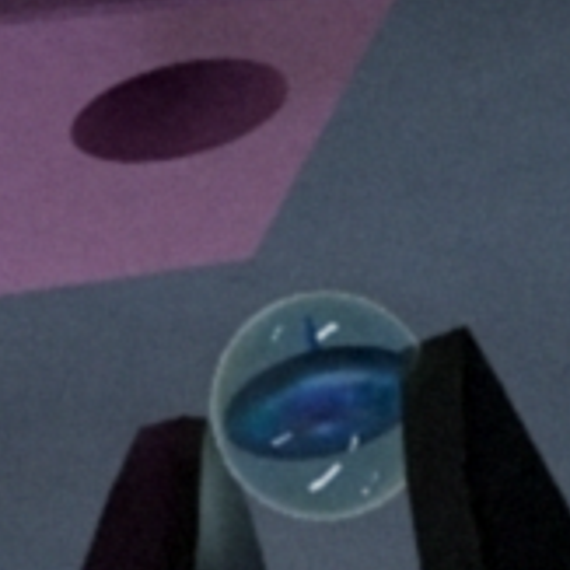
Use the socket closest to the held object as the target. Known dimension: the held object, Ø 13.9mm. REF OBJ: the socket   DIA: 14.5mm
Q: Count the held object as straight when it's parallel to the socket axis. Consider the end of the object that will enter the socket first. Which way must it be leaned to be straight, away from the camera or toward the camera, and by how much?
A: Toward the camera, 16°
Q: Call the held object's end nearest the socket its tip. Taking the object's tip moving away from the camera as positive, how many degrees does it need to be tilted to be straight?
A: -16°
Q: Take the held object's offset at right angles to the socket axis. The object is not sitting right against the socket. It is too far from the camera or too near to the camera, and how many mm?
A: Too far from the camera, by 3.1 mm.
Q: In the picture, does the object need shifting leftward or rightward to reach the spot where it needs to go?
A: It needs shifting leftward.
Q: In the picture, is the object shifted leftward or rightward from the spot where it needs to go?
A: It's shifted rightward.
